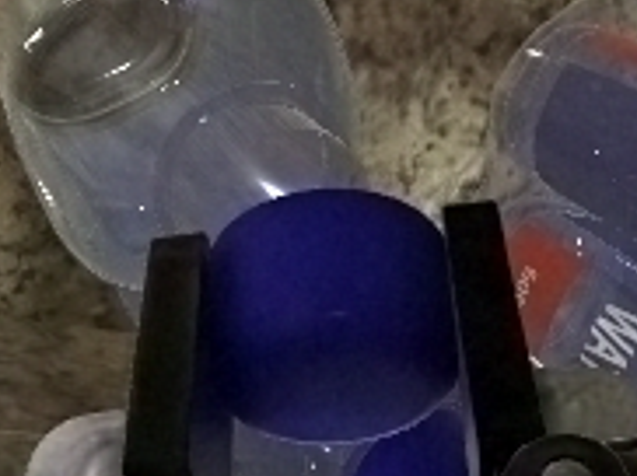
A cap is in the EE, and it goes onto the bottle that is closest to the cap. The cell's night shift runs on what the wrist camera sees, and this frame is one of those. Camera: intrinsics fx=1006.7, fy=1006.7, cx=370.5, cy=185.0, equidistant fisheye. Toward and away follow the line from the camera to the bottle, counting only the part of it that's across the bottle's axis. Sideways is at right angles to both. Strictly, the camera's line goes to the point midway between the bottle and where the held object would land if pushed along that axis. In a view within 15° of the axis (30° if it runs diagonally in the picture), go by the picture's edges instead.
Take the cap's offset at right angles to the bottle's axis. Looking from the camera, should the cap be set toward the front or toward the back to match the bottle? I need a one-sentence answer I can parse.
It should be set toward the front.

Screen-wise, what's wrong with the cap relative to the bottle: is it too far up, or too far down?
It's too far down on the screen.

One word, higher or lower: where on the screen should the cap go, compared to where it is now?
higher

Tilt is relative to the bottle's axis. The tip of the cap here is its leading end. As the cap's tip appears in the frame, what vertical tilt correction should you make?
Tip tilted down

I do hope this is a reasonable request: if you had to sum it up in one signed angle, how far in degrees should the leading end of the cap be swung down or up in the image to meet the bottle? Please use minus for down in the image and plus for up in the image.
-32°

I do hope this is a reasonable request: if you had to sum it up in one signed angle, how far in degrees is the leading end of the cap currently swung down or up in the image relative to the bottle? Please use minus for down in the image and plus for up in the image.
+32°
